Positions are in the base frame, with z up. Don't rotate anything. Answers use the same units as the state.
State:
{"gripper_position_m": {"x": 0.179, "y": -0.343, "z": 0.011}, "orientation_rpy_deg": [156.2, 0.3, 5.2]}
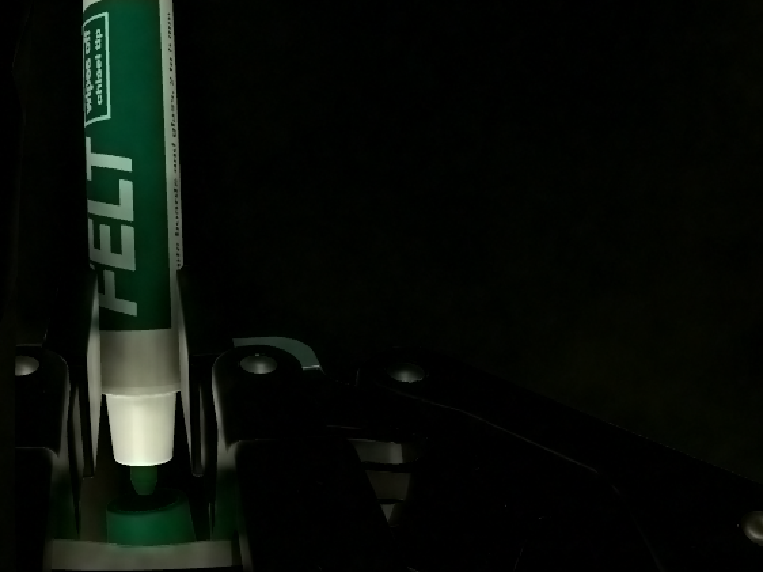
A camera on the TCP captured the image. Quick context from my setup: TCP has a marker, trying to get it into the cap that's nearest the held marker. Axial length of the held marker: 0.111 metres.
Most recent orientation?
[156.2, 0.3, 5.2]
